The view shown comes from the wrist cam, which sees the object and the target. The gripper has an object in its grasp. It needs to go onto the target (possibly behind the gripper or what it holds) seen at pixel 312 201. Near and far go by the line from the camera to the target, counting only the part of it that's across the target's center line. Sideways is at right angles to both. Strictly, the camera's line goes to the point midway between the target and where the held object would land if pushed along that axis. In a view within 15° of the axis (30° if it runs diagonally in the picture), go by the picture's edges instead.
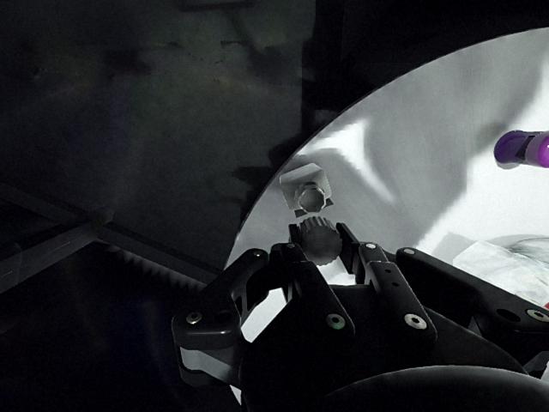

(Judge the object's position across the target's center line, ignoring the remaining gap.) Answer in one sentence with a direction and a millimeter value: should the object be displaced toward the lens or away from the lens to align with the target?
It should be displaced 10 mm toward the lens.

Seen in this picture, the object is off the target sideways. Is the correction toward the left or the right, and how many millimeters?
Toward the right, 11 mm

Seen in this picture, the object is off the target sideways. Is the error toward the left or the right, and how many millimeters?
Toward the left, 11 mm
